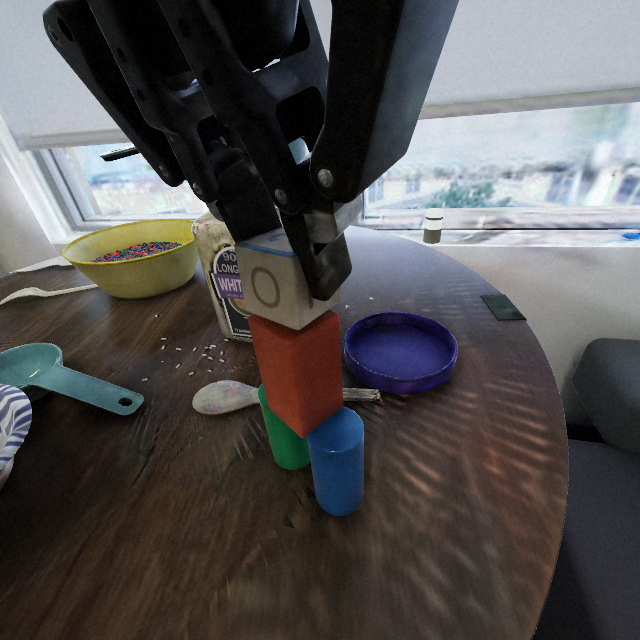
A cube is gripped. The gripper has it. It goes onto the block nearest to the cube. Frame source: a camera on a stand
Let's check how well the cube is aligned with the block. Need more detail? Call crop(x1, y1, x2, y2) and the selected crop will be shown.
crop(180, 180, 370, 370)
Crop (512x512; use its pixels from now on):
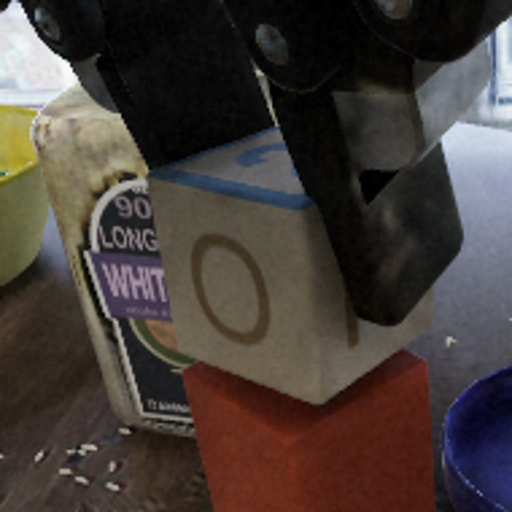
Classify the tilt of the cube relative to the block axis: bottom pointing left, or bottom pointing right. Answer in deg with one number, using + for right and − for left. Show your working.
Bottom at x=308, y=341
30 mm back along its center line: x=290, y=161
If it were straight, that would be at x=284, y=164
The difference has a component of 6.6 px right
At about 6.86 px/mm, that's 6.6 / 6.86 = 1.0 mm
Its tail end leans asin(1.0 / 30) = 2° that way, so its bottom points left
Answer: -2
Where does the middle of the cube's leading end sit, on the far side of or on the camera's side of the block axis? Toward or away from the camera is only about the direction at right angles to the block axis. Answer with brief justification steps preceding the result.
Bottom at x=308, y=341, block at x=302, y=363
Gap along the axis ≈ 2.4 mm
Pushed straight on, it lands at x=310, y=353
Its miss has a component of 8.2 px away from the camera
Scale that way ≈ 3.18 px/mm
Offset = 8.2 / 3.18 = 2.6 mm
Answer: Far side
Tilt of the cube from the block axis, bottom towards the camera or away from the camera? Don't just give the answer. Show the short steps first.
Bottom at x=308, y=341
30 mm back along its center line: x=290, y=161
If it were straight, that would be at x=284, y=164
The difference has a component of 3.0 px away from the camera
At about 2.29 px/mm, that's 3.0 / 2.29 = 1.3 mm
Its tail end leans asin(1.3 / 30) = 2° that way, so its bottom points towards the camera
Answer: Towards
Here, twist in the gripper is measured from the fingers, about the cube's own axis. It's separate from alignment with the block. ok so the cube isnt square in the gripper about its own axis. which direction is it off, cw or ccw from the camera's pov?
ccw
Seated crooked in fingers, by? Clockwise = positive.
-3°
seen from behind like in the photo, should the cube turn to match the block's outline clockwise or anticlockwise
clockwise
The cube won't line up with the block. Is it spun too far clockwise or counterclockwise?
It's spun 11° too far counterclockwise.
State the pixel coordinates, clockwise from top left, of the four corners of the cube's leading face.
x=175, y=355, x=299, y=287, x=437, y=327, x=319, y=411
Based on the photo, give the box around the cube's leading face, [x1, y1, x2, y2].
[175, 287, 437, 411]
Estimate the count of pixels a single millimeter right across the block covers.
6.1
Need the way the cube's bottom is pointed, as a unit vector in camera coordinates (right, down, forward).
[0.05, 0.86, 0.51]
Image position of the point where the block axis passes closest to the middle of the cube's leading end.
x=301, y=350
